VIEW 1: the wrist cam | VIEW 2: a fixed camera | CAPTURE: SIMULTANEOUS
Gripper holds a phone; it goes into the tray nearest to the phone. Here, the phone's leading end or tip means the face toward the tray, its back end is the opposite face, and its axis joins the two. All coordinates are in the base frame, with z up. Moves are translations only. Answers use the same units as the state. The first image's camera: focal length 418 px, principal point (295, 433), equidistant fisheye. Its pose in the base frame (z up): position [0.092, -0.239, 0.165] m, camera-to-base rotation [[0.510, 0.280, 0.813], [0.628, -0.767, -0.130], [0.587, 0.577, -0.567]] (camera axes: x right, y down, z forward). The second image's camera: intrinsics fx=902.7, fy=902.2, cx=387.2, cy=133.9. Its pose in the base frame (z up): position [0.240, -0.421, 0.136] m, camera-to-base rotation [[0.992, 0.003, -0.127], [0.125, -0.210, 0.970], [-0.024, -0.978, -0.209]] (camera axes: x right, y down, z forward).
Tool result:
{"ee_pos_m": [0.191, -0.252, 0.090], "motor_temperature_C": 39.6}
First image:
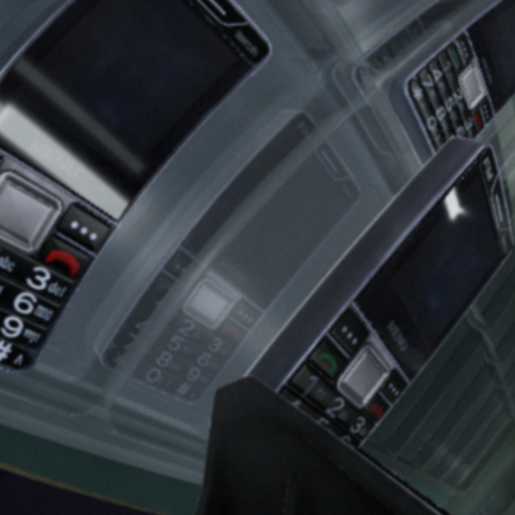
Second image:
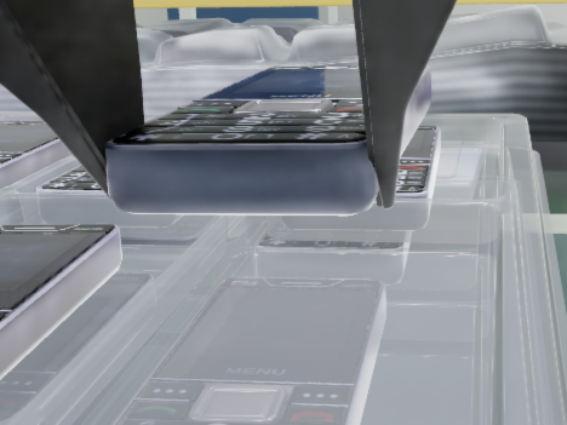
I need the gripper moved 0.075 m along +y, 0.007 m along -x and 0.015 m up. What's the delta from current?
[-0.007, 0.075, 0.015]
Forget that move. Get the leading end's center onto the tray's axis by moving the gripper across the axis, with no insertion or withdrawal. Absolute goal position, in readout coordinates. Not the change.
[0.198, -0.263, 0.090]
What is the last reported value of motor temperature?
39.6 C
